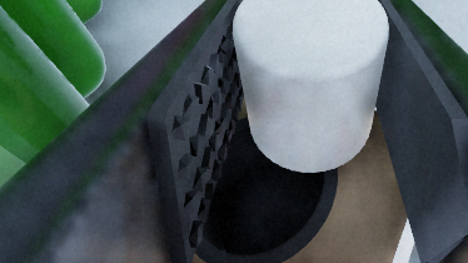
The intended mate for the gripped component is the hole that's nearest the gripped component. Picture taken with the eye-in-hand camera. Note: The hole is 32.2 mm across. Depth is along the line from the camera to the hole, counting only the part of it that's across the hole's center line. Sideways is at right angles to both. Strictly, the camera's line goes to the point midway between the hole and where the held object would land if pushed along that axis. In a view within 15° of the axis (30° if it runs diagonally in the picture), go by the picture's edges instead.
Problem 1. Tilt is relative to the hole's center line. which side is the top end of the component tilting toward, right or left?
right
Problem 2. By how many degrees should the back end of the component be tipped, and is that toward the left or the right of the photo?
9°, toward the left.
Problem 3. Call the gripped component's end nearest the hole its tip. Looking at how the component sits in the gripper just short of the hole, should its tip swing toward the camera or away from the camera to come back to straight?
Its tip should swing 6° toward the camera.
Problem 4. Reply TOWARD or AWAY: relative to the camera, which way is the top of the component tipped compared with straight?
TOWARD
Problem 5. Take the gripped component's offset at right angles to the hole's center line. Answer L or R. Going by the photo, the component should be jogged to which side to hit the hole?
L
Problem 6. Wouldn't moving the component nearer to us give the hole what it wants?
Yes
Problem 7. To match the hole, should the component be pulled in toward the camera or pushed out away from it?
Pulled in
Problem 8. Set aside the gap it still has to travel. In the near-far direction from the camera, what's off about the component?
It's too far from the camera.
